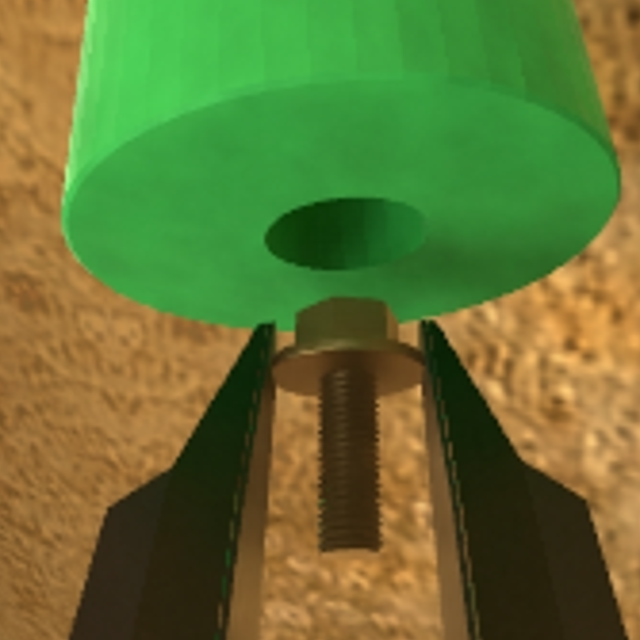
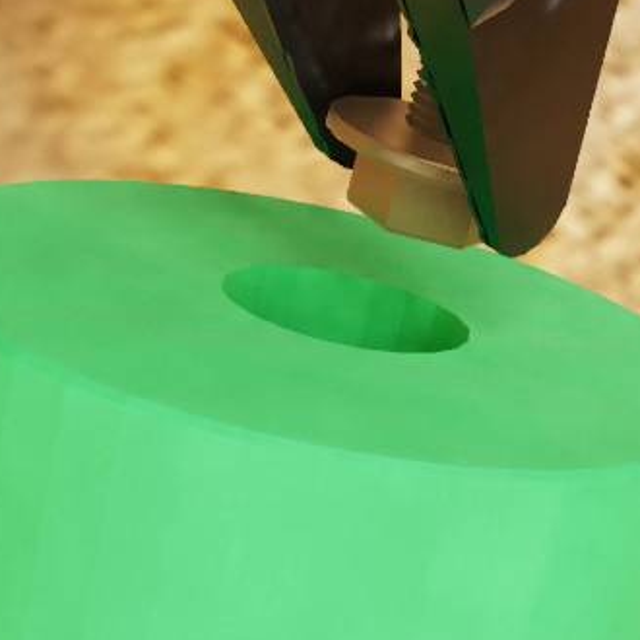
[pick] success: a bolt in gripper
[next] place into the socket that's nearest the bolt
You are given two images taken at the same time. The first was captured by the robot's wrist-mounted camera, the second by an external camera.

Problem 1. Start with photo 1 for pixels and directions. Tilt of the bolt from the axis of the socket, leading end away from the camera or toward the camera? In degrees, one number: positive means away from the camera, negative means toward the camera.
1
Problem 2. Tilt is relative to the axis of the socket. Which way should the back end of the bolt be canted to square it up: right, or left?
It should be canted right.
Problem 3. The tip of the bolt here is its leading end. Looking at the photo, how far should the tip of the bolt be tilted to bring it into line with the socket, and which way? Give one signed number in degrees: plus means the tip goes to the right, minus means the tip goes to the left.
-3°
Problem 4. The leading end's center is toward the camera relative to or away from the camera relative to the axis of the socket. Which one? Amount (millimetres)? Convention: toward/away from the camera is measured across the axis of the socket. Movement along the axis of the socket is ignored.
away, 6.1 mm
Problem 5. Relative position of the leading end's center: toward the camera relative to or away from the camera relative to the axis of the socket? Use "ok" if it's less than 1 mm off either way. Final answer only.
away
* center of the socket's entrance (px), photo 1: [347, 236]
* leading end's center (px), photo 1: [347, 313]
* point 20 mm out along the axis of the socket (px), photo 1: [360, 396]
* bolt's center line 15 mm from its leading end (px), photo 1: [348, 435]
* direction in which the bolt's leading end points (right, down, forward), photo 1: [-0.02, -0.81, 0.58]
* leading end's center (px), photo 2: [422, 222]
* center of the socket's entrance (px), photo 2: [348, 308]
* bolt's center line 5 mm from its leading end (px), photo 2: [436, 168]
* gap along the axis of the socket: 7.8 mm
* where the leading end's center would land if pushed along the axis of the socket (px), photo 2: [403, 306]
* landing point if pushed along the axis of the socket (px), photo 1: [343, 256]
